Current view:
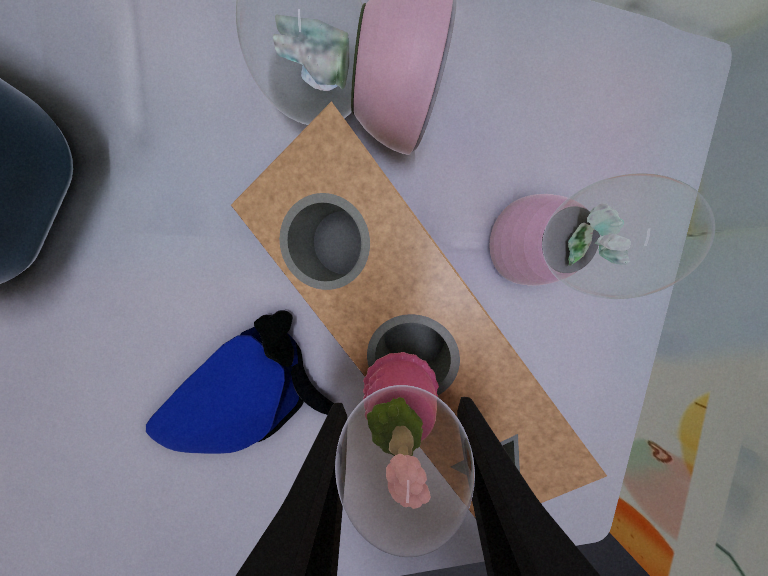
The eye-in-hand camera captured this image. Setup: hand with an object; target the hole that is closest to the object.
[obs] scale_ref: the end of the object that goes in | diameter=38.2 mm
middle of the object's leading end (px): (400, 385)
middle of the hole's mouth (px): (412, 358)
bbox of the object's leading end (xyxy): [364, 350, 436, 417]
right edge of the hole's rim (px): (450, 364)
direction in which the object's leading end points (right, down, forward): [0.04, -0.17, 0.99]
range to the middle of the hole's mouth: 13.0 cm
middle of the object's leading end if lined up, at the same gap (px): (411, 362)
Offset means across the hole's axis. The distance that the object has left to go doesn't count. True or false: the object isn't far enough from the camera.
False
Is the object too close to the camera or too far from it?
Too far
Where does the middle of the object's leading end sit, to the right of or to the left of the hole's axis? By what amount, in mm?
left, 4.3 mm
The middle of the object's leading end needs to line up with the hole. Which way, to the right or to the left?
right
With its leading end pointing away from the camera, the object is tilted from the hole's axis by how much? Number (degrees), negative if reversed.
1
